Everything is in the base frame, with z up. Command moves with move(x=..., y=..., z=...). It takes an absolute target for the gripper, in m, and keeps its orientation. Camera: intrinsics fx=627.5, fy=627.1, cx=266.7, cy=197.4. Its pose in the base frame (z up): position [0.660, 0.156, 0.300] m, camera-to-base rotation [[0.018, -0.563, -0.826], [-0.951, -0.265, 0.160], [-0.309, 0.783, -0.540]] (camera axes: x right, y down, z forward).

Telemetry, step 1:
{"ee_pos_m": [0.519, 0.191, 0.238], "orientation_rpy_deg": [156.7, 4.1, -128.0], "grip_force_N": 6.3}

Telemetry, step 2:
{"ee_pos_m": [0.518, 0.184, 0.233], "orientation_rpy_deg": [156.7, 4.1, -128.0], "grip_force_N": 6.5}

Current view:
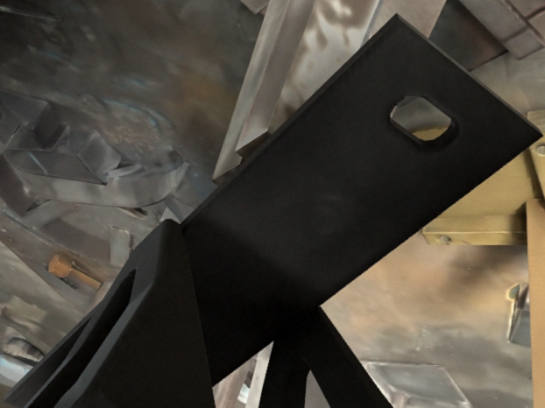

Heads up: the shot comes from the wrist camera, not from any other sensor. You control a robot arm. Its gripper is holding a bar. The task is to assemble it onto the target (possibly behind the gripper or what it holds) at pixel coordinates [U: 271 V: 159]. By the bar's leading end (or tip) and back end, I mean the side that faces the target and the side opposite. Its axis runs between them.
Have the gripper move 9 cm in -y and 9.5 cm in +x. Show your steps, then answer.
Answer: Now at [0.518, 0.184, 0.233]
Move by [0.095, -0.090, 0.000]
x: 0.518 + 0.095 = 0.613
y: 0.184 - 0.090 = 0.094
z: 0.233 + 0.000 = 0.233
Answer: move(x=0.613, y=0.094, z=0.233)
